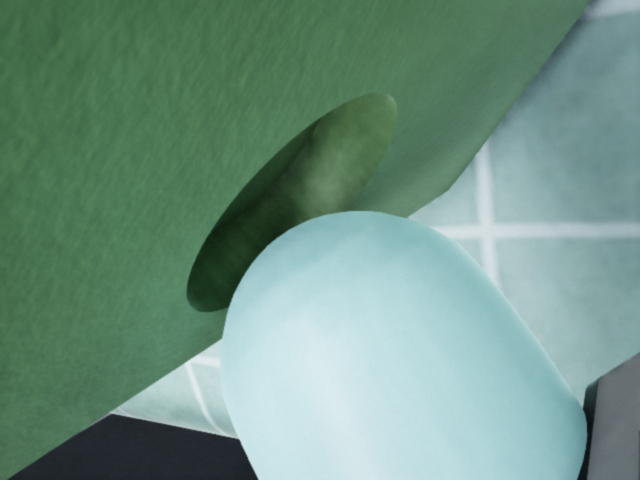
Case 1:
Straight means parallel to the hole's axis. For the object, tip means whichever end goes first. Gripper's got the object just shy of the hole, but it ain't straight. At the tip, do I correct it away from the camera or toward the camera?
Toward

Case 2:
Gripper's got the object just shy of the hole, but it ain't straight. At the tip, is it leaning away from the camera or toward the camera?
Away

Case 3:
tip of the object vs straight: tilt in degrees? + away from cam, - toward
+5°

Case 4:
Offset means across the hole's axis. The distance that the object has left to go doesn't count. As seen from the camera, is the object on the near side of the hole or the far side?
far

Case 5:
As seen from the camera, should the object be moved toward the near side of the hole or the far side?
near

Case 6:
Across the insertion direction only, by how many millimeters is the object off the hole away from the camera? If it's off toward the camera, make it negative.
+3 mm

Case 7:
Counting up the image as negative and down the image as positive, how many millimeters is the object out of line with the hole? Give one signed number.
+3 mm

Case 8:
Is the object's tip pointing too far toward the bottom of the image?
No

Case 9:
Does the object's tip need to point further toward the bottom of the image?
Yes
